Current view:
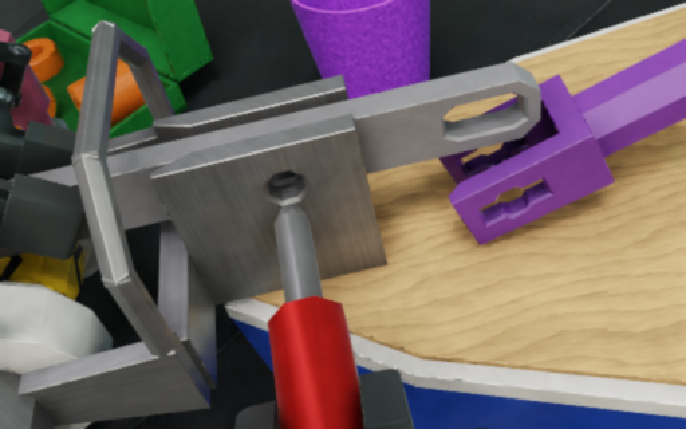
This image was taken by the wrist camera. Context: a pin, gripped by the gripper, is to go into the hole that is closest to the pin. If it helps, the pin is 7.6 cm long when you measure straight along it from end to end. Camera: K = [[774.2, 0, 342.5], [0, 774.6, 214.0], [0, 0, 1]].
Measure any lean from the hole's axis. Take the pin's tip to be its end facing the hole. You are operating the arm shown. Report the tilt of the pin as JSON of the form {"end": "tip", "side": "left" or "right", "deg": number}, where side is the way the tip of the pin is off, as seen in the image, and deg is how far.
{"end": "tip", "side": "left", "deg": 1.7}

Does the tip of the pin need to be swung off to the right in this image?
Yes.

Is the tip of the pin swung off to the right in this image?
No.

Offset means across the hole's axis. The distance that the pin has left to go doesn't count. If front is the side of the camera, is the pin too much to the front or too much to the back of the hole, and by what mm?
Too much to the back, 1.7 mm.

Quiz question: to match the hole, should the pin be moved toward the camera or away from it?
Toward it
